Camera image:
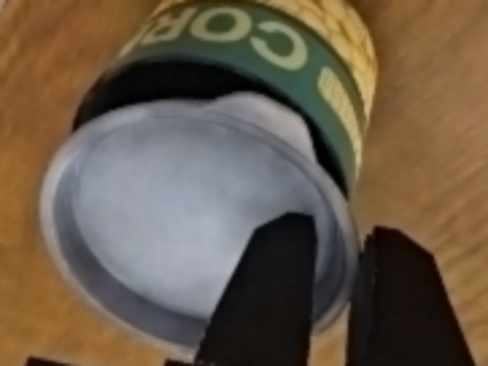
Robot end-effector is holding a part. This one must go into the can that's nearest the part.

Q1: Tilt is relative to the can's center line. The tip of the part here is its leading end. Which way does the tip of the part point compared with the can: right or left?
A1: Left
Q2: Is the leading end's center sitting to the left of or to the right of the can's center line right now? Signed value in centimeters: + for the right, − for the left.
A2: 0.3
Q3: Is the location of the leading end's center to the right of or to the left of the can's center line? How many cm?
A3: right, 0.3 cm
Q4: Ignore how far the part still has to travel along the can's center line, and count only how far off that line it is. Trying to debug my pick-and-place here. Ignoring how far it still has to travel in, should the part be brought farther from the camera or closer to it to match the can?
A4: Closer
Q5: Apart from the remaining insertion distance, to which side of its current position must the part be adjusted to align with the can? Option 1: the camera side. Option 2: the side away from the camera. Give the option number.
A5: 1
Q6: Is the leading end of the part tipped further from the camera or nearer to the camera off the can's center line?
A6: further
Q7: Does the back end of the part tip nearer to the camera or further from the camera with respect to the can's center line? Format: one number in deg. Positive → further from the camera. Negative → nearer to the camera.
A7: -3
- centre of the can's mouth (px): (202, 182)
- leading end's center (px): (201, 214)
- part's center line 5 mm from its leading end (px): (196, 231)
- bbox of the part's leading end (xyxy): [71, 97, 342, 316]
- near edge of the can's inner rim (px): (250, 78)
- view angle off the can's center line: 45°
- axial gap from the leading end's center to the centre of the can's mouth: 0.6 cm
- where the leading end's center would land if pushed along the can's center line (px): (210, 195)
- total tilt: 6°
